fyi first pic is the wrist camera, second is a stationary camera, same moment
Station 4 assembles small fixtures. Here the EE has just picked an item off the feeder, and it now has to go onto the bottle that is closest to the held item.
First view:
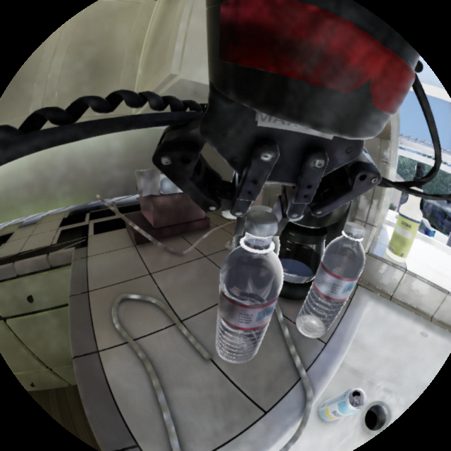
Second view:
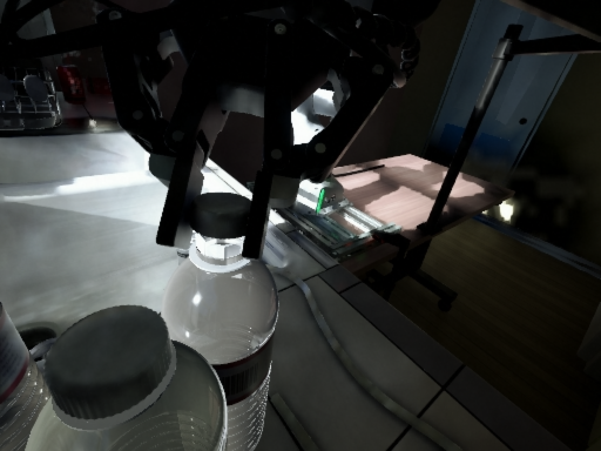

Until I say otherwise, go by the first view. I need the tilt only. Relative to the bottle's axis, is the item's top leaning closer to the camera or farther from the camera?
Closer
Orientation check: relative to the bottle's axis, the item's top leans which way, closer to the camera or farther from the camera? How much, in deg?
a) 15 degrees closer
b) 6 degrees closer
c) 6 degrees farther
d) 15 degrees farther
b
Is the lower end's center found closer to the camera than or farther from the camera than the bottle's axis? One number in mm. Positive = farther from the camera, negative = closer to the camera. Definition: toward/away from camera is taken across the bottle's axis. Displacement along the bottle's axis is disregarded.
-0.6
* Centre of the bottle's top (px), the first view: (259, 232)
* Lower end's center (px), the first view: (259, 228)
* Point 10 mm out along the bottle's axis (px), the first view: (260, 221)
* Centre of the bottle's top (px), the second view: (222, 231)
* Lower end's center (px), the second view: (223, 224)
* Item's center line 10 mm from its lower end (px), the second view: (224, 204)
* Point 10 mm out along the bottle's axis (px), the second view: (222, 213)
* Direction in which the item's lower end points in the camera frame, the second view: [-0.16, 0.89, 0.43]
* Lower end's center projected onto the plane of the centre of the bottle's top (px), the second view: (223, 231)
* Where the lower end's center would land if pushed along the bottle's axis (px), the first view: (259, 232)
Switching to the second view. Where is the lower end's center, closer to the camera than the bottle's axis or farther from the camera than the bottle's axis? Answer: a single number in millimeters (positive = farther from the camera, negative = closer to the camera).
0.6
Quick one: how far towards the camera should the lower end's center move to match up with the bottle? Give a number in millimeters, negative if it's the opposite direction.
0.6
